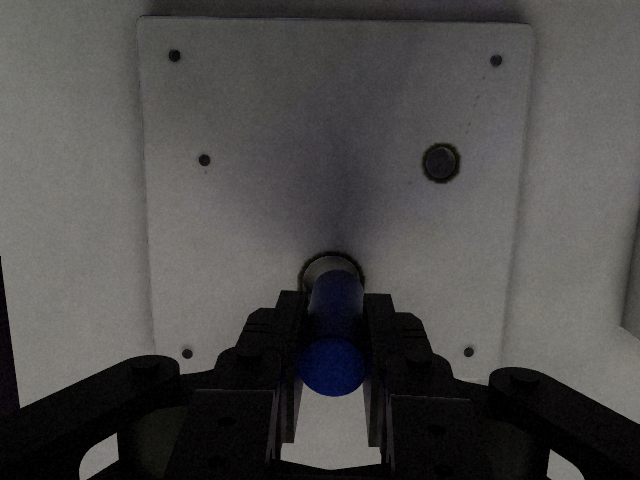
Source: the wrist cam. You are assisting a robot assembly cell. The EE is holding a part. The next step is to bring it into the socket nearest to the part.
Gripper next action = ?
Tilt the part's rear end 5.3° right, pivoting on its leading end. Shift the part 1.5 mm left and 2.4 mm to the near side. Then guide it straight in.
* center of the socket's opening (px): (331, 283)
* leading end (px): (338, 293)
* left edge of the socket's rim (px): (302, 289)
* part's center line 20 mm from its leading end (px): (336, 318)
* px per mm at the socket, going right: 3.2
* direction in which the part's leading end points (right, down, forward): [0.05, -0.25, 0.97]
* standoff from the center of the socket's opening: 3.4 mm
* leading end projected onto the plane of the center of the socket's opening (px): (337, 289)
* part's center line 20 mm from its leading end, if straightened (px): (343, 319)
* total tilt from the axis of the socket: 5.6°
